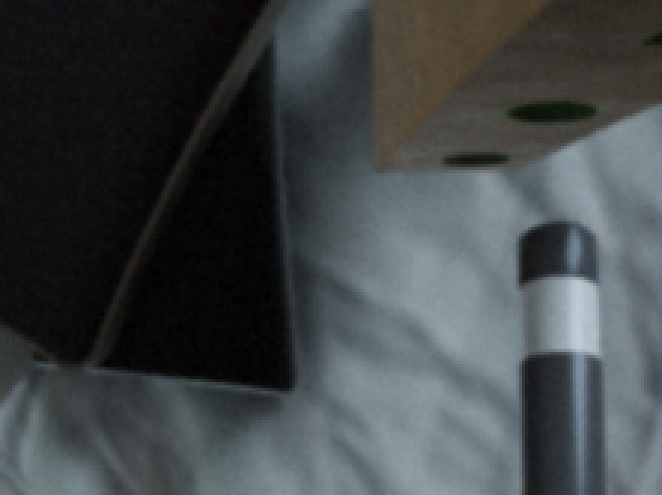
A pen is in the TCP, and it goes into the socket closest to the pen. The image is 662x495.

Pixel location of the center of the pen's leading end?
(557,234)
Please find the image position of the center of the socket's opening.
(552,113)
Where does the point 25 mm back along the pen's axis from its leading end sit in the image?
(563,432)
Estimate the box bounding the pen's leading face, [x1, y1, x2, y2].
[517, 217, 597, 249]
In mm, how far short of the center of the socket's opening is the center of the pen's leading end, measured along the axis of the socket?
15.5 mm
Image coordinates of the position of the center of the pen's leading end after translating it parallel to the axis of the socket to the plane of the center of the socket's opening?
(553,114)
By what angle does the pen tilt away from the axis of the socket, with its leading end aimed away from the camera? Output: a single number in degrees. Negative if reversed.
19
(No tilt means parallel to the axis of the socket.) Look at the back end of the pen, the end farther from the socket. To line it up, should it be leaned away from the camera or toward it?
Away
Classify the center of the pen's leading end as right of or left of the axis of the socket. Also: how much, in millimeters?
Right, 0.1 mm
